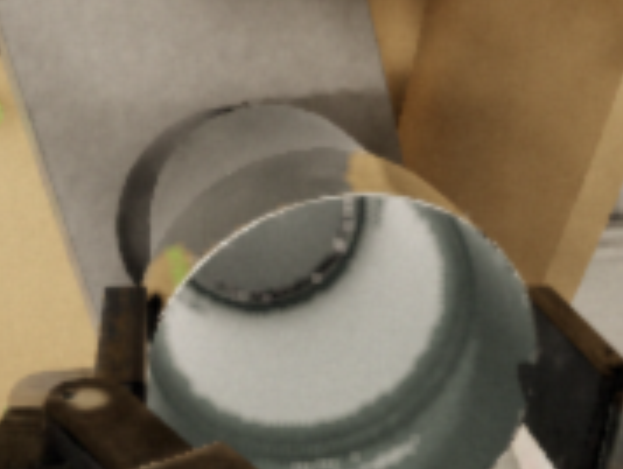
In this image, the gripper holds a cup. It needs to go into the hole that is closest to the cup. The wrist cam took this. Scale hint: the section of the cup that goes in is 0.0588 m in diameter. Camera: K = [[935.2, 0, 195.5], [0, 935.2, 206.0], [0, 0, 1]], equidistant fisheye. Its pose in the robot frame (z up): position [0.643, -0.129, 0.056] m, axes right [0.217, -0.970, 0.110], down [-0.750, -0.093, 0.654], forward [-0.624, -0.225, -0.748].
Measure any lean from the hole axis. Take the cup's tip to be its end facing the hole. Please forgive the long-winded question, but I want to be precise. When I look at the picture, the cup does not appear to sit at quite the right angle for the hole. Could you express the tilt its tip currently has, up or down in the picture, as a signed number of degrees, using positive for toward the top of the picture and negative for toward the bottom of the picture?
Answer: +2.5°

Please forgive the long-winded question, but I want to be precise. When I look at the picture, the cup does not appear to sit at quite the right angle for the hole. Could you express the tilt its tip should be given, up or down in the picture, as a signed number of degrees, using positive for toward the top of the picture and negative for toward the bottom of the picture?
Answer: -2.5°

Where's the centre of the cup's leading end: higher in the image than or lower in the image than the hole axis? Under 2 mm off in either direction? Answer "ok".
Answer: higher

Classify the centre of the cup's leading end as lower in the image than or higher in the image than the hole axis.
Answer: higher

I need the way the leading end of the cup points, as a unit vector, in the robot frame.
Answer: [-0.39, -0.11, -0.92]

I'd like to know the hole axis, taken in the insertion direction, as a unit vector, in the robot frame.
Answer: [-0.45, 0.11, -0.88]

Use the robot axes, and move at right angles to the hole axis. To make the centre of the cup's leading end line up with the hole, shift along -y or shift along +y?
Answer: +y

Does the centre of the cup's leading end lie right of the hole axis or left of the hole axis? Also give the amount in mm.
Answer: 7.2 mm right

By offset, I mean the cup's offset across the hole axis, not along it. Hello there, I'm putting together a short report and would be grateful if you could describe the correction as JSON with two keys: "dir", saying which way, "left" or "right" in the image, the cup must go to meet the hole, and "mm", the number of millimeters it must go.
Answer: {"dir": "left", "mm": 7.2}

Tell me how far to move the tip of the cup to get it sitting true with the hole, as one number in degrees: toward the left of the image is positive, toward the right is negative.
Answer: 12.9°

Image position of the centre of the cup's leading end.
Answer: (261, 209)

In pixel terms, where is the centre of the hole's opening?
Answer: (227, 219)

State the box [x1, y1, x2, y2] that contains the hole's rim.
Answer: [116, 106, 330, 324]

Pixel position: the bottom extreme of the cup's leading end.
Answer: (259, 301)

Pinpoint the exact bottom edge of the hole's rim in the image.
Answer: (226, 324)

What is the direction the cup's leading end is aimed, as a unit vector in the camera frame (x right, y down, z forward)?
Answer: [-0.08, -0.30, 0.95]

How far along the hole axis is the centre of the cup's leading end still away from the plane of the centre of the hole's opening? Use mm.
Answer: 6.6 mm

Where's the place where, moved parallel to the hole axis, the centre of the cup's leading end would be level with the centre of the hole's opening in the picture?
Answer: (252, 203)
